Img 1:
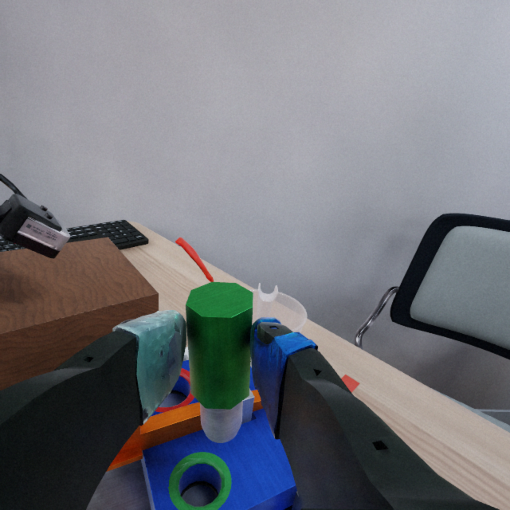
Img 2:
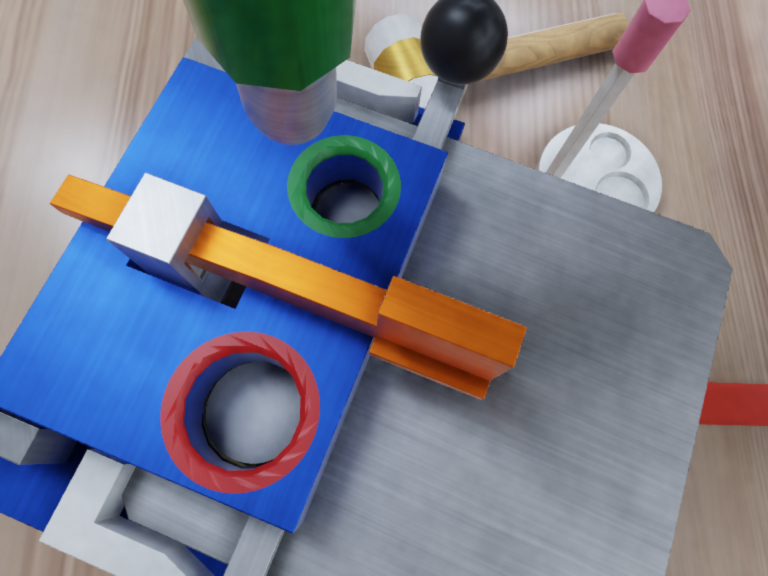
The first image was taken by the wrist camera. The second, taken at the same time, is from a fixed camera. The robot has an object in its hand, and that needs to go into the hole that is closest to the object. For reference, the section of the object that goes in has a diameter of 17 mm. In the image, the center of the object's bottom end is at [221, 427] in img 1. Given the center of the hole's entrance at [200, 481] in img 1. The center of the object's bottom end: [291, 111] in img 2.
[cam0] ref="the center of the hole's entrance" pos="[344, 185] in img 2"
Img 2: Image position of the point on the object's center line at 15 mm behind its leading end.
[284, 60]

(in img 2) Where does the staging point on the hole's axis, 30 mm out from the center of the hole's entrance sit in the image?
[337, 108]

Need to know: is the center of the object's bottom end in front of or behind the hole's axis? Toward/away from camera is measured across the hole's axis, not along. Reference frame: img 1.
behind

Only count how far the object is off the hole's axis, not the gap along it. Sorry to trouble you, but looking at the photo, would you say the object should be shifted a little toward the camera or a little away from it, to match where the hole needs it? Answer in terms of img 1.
toward

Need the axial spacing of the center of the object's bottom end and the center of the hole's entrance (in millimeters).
27.3

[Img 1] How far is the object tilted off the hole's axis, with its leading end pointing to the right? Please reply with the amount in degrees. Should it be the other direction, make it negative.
4

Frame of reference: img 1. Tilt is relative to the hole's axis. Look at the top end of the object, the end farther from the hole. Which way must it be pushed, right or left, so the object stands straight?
Right

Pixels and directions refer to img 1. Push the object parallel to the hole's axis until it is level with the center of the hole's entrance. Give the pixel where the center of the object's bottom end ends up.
[217, 469]

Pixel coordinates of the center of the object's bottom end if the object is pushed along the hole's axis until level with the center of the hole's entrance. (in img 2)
[307, 180]

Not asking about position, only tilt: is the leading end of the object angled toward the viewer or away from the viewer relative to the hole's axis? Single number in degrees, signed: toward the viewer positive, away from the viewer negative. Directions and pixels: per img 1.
0

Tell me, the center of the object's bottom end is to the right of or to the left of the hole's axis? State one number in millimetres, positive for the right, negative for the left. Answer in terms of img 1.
6.9

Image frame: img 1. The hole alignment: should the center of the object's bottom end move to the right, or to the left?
left

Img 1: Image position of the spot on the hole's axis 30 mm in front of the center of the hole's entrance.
[204, 434]

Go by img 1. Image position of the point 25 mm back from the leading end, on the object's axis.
[221, 382]

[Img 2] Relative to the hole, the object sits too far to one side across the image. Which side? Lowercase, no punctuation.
left

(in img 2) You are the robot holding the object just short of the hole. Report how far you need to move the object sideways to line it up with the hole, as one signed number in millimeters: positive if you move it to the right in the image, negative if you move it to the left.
+8.5 mm
